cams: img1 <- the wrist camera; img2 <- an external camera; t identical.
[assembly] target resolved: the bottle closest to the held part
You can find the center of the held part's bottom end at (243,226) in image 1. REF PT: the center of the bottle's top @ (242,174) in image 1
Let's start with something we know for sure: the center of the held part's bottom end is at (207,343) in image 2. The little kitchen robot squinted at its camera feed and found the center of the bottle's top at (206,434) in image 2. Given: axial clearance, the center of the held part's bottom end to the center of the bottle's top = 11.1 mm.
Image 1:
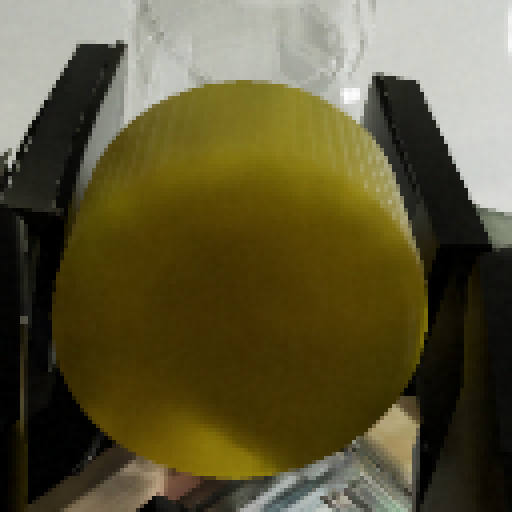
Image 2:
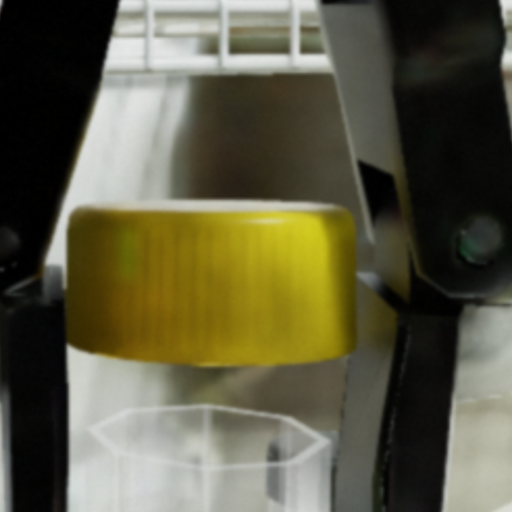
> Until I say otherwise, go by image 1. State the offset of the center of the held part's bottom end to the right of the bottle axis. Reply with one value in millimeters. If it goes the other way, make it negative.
0.2
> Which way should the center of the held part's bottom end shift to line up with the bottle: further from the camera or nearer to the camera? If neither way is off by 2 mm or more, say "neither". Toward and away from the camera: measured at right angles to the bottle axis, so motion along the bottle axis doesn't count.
neither
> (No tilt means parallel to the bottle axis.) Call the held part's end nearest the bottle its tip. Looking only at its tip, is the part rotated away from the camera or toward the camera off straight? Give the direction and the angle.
Away from the camera, 3°
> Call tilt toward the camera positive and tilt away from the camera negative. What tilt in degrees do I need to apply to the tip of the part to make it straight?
+3°
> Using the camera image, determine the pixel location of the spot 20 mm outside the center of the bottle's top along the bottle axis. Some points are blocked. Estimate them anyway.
(240,290)
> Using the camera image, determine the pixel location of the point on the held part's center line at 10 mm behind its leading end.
(242,286)
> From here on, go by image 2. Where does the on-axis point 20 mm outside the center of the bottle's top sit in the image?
(209,271)
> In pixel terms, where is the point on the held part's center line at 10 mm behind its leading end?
(208,261)
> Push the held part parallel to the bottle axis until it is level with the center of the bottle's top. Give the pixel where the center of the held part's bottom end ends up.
(206,432)
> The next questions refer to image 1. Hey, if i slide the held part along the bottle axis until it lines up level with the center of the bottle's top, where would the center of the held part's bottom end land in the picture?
(244,168)
